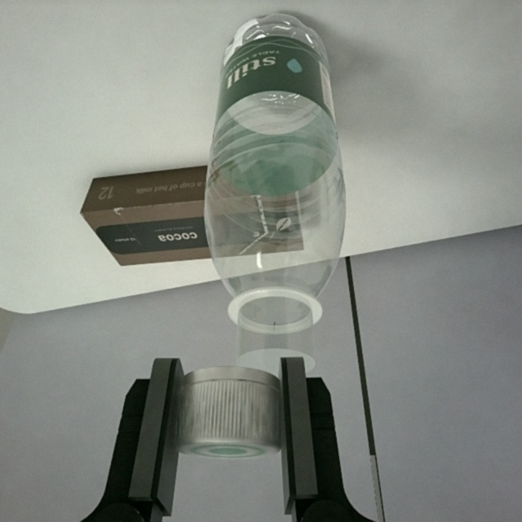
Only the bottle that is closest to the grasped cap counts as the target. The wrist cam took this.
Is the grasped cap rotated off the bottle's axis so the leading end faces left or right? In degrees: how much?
0 degrees

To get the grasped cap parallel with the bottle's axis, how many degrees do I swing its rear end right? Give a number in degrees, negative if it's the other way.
0

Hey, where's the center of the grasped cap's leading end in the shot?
(231, 382)

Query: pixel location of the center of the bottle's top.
(275, 364)

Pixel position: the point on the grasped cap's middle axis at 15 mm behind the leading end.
(228, 434)

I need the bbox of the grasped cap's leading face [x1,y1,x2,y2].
[182, 365, 280, 396]

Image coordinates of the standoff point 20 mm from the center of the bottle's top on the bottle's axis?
(275, 430)

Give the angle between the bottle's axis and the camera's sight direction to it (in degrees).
69 degrees

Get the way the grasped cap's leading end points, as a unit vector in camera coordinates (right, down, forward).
[0.01, -0.83, 0.55]

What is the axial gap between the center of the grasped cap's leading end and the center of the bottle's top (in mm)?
6.3 mm

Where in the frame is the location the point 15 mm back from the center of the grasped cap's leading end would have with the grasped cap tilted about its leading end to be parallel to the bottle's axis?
(228, 433)

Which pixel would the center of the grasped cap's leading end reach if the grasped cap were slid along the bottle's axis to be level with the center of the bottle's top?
(232, 362)
